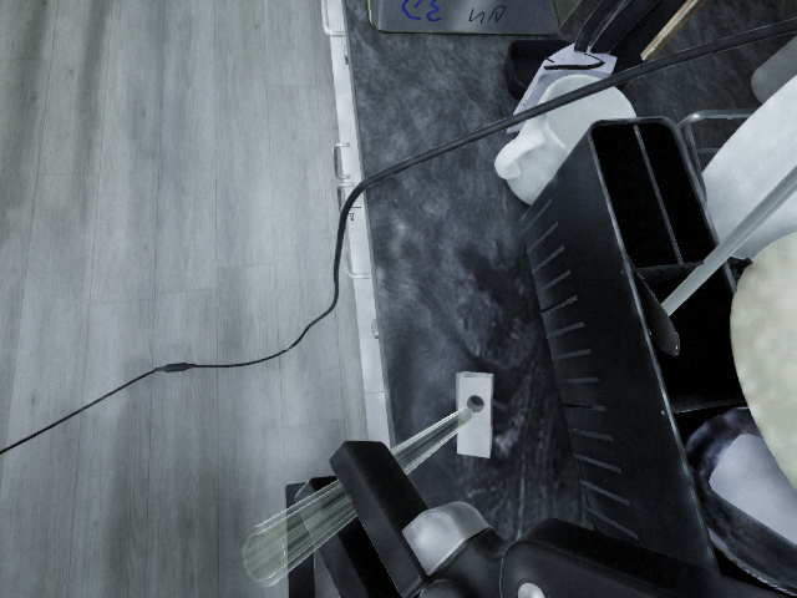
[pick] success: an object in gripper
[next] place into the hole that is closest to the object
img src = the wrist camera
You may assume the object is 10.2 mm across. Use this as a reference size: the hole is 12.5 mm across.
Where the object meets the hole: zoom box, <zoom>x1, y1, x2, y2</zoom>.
<zoom>420, 340, 550, 470</zoom>
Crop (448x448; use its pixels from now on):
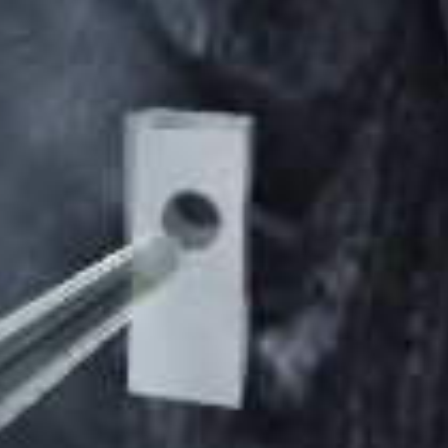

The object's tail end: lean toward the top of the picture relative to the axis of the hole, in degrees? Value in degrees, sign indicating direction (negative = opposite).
4

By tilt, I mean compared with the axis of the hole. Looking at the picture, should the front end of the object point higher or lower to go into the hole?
higher

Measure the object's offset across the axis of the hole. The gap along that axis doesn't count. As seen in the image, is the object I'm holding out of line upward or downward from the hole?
downward

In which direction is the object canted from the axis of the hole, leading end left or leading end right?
Right

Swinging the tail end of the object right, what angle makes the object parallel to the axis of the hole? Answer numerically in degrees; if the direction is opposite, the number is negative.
4

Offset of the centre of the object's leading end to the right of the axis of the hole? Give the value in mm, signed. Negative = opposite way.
-4.8

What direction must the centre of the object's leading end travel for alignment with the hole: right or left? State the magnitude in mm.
Right, 4.8 mm

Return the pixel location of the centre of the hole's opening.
(190, 220)

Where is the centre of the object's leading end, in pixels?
(163, 256)

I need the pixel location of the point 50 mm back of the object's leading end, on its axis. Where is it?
(108, 294)

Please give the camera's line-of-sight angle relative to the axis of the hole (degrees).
11°

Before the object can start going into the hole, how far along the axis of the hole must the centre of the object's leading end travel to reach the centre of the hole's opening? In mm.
Can't tell exactly from nearly end-on: roughly 0 to 26 mm. A side view would help.

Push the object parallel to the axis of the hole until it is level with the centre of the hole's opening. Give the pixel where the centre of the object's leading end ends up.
(168, 246)
